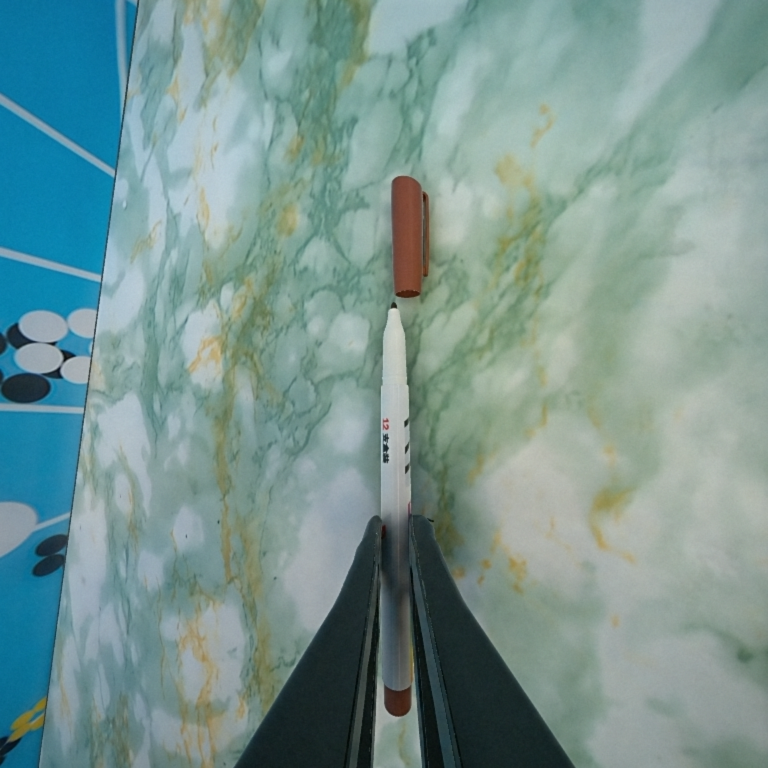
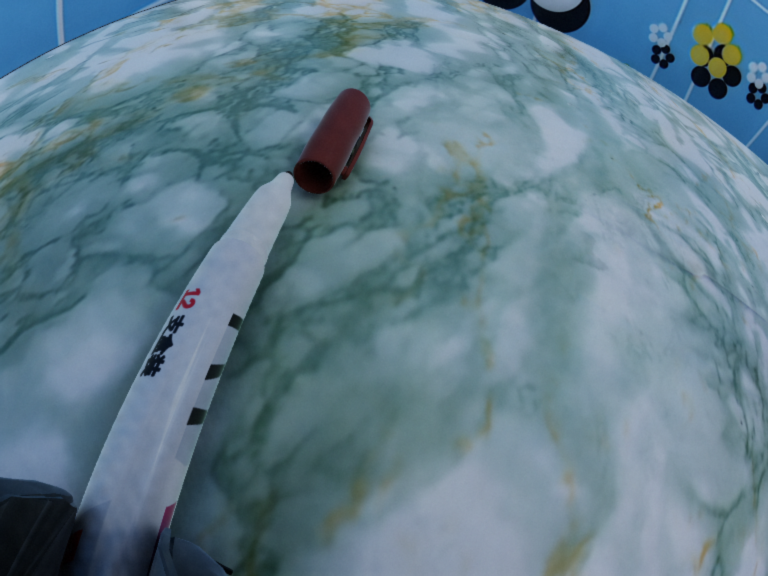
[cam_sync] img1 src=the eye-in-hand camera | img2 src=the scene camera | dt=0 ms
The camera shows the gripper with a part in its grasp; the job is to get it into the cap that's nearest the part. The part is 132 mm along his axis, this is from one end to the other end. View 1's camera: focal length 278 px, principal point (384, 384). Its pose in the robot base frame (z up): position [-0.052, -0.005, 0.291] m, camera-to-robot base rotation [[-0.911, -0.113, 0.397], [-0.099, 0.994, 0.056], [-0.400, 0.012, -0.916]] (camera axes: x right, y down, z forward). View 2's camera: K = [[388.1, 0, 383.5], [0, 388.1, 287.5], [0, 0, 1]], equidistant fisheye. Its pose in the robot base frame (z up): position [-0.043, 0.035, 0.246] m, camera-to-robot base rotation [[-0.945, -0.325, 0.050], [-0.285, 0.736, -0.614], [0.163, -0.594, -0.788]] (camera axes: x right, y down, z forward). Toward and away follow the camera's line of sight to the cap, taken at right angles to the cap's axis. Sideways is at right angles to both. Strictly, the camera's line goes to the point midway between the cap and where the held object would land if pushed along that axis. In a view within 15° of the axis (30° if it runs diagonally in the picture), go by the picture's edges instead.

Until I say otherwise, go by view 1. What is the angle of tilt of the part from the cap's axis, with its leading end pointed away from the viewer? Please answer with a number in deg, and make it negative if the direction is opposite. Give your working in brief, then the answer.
If it were straight, the part would be seen about 75° from end-on
It's seen about 64° from end-on
Its tail end leans 75 - 64 = 11° toward the viewer, so its leading end points away from the viewer
Answer: 11

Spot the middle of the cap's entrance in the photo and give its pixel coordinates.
(407, 294)

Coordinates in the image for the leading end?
(393, 302)

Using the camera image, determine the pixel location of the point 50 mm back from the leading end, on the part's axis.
(395, 433)

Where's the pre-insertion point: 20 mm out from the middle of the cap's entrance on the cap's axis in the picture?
(408, 346)

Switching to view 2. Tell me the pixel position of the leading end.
(289, 173)

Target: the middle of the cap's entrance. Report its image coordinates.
(313, 177)

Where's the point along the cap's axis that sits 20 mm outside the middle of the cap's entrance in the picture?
(284, 234)

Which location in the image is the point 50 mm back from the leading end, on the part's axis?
(196, 341)

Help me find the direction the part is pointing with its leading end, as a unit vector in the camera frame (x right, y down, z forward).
[0.08, -0.68, 0.73]

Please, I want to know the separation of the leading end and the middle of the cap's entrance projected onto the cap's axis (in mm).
3.1 mm

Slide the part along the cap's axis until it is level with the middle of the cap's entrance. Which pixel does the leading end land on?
(294, 165)

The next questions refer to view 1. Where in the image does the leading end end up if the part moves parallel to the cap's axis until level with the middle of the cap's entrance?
(393, 294)

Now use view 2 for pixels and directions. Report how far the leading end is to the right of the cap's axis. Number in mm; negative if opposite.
-5.5

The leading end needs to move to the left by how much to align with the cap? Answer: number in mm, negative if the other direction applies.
-5.5
